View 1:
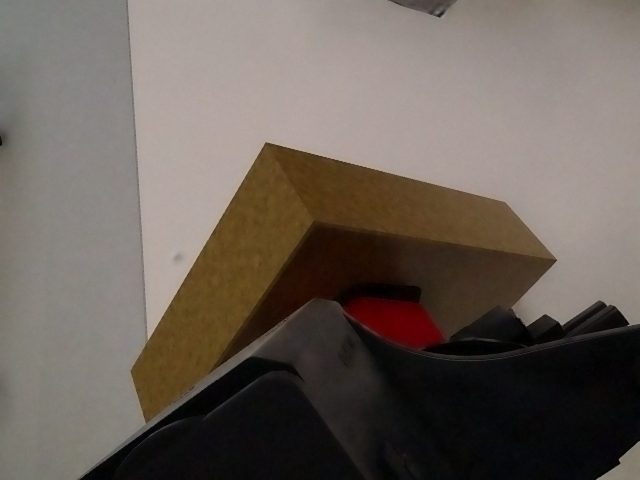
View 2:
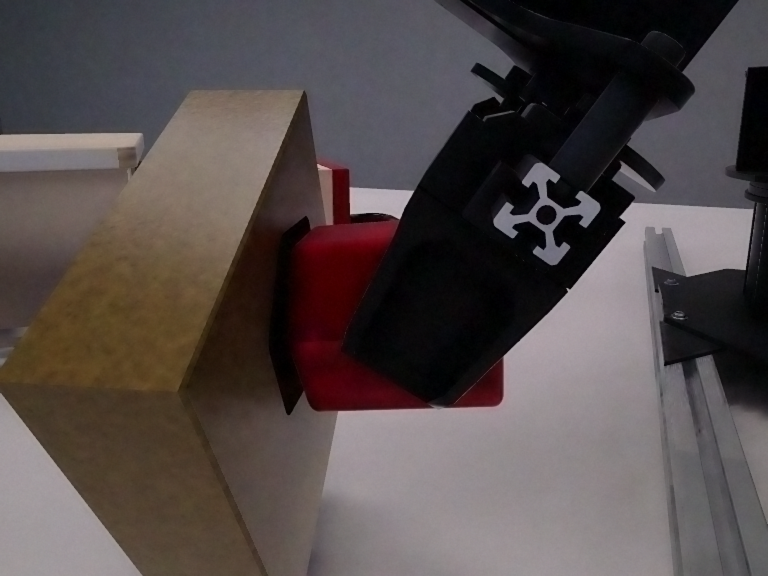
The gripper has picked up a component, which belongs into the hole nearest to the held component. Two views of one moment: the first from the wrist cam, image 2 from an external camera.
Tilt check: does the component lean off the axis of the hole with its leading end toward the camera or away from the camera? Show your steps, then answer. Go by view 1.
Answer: If it were straight, the component would be seen about 63° from end-on
It's seen about 58° from end-on
Its back end leans 63 - 58 = 5° toward the camera, so its leading end points away from the camera
Answer: away
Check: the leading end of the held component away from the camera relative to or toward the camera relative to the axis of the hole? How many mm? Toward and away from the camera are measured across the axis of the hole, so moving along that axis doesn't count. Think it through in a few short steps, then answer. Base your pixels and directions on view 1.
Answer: View 1: leading end at (354, 346), hole at (350, 335)
View 2: leading end at (310, 316), hole at (298, 312)
Let g be the gap along the axis, d the offset away from view 1's camera, and s the offset to the right in view 1
s ≈ -0.5 mm
In view 1 it looks 2.9 mm out along the axis: 0.89 g + 0.46 d = 2.9
In view 2 it looks 0.8 mm across the axis (down is positive): 0.99 d - 0.14 s = 0.8
Solving: g = 2.9 mm, d = 0.7 mm
Answer: 0.7 mm away
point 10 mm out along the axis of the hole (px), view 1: (367, 365)
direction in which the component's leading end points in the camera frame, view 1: [-0.39, -0.64, 0.66]
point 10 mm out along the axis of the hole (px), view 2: (341, 314)
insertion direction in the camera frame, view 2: [-0.99, -0.03, 0.12]
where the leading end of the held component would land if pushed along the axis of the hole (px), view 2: (297, 316)
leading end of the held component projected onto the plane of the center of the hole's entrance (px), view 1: (349, 337)
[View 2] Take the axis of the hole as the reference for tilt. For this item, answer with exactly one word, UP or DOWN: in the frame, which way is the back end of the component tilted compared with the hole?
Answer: UP
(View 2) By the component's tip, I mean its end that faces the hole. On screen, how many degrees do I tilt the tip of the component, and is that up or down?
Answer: 5°, up
